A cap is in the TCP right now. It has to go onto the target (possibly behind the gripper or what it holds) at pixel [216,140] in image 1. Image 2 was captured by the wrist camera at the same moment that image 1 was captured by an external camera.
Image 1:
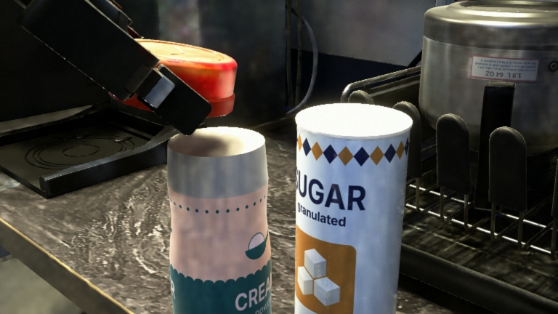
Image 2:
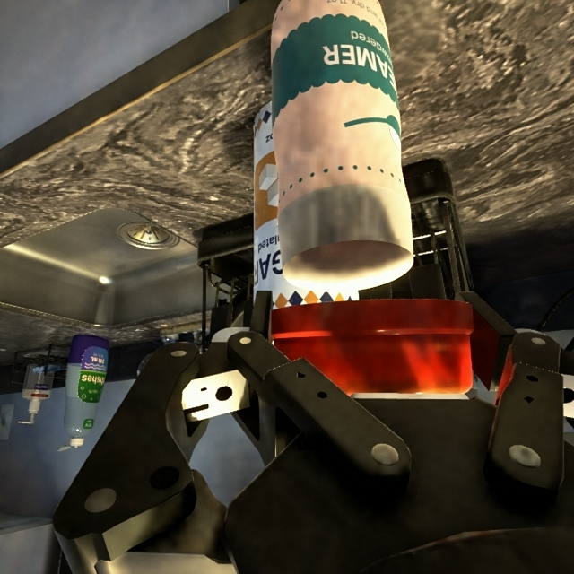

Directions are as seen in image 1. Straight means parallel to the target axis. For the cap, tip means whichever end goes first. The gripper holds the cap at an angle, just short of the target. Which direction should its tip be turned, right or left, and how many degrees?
Right, 10.5 degrees
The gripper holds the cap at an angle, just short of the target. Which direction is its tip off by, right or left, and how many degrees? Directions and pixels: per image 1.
Left, 10.5 degrees
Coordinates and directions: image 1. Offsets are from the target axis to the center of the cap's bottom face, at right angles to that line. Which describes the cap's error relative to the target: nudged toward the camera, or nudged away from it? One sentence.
It's nudged toward the camera.
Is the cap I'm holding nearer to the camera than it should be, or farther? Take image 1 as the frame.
It's nearer than it should be.
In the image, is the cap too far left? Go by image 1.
Yes
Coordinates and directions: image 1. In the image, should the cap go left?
No
